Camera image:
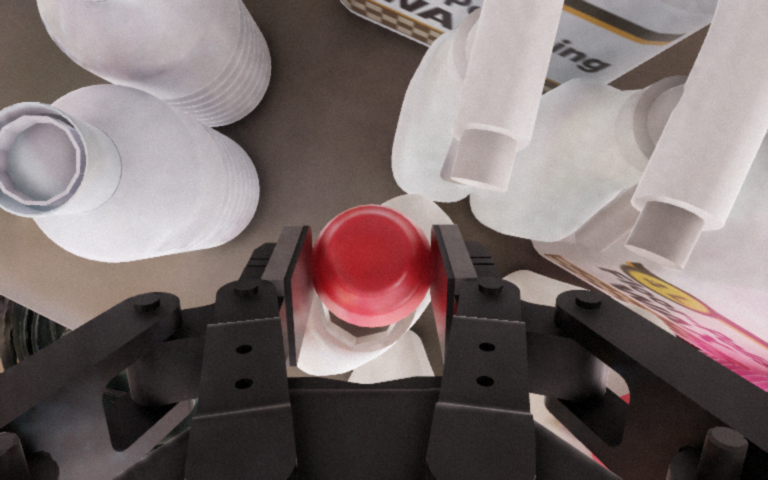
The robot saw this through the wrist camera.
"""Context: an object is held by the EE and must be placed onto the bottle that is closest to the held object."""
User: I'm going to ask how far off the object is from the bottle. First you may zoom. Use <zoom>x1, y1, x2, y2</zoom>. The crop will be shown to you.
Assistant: <zoom>240, 130, 540, 430</zoom>
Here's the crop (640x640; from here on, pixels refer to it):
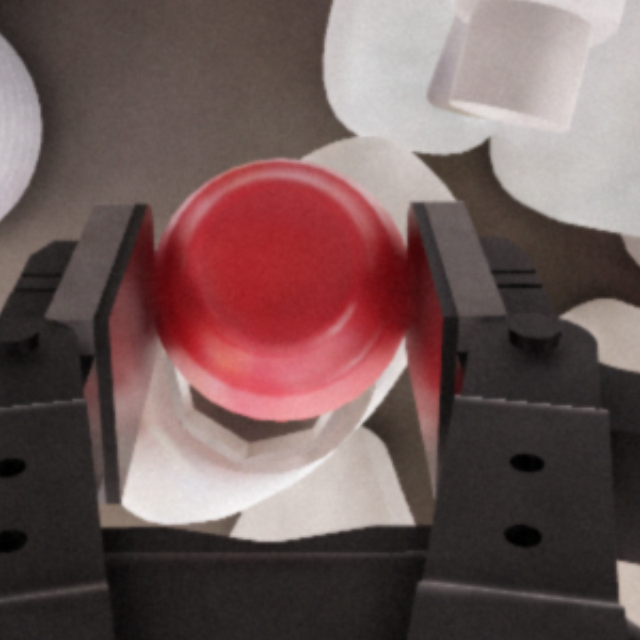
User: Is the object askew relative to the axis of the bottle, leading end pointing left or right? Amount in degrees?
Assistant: 1 deg right
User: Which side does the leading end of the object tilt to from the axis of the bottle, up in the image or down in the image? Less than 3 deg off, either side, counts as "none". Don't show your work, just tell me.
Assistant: down
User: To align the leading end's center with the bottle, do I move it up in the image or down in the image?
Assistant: down
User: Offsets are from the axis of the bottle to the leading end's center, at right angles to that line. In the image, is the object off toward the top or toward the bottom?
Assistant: Top
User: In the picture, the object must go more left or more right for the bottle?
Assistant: More left
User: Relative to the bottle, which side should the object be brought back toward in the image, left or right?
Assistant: Left
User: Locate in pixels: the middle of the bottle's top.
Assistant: [261, 368]
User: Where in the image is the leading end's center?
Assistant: [281, 288]
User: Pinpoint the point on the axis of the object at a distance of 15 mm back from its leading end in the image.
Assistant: [279, 277]
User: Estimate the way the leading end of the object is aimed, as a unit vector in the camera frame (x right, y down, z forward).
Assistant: [0.00, 0.14, 0.99]
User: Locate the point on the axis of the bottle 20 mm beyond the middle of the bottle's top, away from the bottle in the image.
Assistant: [257, 390]
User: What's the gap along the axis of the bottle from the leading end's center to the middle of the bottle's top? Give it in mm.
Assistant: Can't tell exactly when looking along the axis: probably 0 to 15 mm. A side view would help.
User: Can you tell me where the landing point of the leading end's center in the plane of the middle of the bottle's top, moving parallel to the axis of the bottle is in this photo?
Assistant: [282, 282]
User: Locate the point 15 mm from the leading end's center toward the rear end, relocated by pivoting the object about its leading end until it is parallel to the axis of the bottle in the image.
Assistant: [280, 298]
